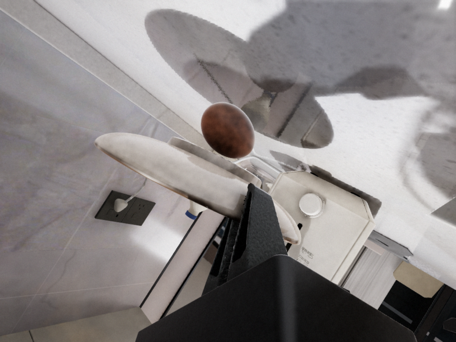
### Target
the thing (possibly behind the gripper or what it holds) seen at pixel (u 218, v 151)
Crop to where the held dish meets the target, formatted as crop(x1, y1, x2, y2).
crop(120, 90, 270, 240)
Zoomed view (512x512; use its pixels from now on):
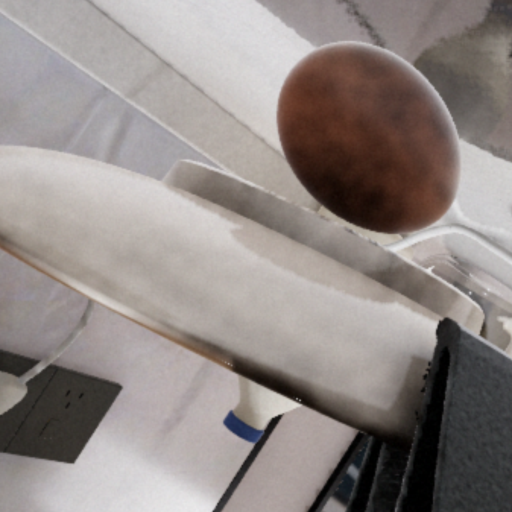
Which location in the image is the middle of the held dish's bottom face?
(334, 240)
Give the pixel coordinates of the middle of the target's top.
(337, 209)
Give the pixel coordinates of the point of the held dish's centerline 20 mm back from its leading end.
(299, 309)
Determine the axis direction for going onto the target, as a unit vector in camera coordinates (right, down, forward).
[0.54, -0.84, 0.02]
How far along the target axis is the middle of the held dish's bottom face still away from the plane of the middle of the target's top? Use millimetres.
7.3 mm
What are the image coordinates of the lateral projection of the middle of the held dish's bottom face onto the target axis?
(322, 232)
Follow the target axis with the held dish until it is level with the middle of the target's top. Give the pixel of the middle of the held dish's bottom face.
(349, 216)
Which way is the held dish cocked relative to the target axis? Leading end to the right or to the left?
Left
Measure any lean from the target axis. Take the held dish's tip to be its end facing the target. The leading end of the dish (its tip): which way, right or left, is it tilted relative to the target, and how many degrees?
Left, 6°
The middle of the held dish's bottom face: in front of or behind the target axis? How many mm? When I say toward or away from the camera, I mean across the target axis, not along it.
Can't tell exactly from this view: somewhere between 21.0 mm in front and 4.0 mm behind. I'd look again from closer, or from another side.
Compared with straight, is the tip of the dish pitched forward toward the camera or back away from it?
The tip is pitched back away from the camera.
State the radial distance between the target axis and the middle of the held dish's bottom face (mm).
5.8
